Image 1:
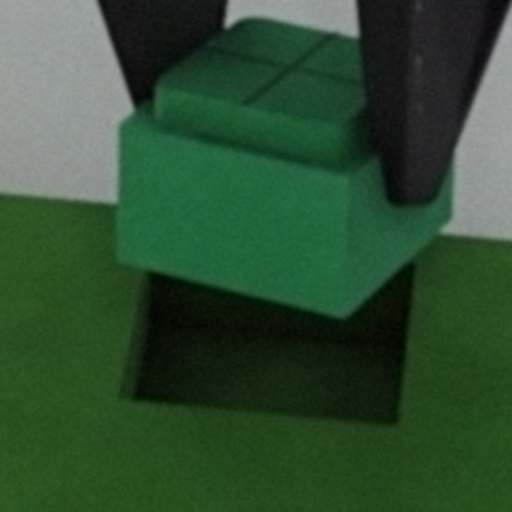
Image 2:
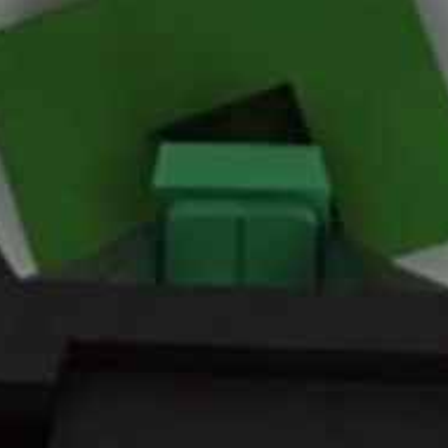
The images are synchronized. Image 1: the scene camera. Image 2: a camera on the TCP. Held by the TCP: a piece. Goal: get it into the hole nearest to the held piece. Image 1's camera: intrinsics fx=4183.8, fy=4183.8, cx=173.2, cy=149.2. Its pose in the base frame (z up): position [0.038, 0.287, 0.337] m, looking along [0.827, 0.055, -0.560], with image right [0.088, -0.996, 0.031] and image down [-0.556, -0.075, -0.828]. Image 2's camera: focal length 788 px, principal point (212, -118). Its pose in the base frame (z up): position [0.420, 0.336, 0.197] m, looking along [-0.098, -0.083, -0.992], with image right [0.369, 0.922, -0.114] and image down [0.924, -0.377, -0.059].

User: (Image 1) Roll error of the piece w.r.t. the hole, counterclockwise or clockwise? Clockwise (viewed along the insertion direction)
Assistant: Clockwise
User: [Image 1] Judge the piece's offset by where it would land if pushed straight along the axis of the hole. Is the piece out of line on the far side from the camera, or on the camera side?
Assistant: On the far side from the camera, 3.2 mm.
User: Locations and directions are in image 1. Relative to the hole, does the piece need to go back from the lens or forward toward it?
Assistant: Forward toward the lens, 3.2 mm.
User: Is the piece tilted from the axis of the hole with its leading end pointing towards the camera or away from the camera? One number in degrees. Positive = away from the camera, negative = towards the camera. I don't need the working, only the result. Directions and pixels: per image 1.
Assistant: -8.9
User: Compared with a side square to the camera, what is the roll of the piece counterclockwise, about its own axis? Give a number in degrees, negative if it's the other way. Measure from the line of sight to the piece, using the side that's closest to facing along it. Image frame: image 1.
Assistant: -25.9
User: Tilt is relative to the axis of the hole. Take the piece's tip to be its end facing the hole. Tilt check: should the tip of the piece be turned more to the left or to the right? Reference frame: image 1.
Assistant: left
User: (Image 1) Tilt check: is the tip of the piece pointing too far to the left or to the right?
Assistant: right
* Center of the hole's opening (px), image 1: (270, 329)
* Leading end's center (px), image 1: (286, 240)
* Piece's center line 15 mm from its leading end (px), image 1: (289, 133)
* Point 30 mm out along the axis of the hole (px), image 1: (281, 134)
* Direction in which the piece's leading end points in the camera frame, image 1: [-0.01, 0.91, 0.43]
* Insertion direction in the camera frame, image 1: [-0.03, 0.83, 0.56]
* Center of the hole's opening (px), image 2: (242, 183)
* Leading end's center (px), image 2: (238, 219)
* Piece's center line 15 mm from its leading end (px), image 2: (239, 260)
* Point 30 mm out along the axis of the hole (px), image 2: (230, 236)
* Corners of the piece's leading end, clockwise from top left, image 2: (161, 142), (318, 146), (314, 296), (160, 292)
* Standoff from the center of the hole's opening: 11.7 mm
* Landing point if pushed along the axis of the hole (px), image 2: (242, 200)
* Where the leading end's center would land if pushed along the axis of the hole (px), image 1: (282, 315)
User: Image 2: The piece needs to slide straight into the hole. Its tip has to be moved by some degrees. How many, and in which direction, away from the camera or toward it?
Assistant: 6.2 degrees, away from the camera.
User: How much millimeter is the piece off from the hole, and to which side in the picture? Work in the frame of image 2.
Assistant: 0.8 mm to the right
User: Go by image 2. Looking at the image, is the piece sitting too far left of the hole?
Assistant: No
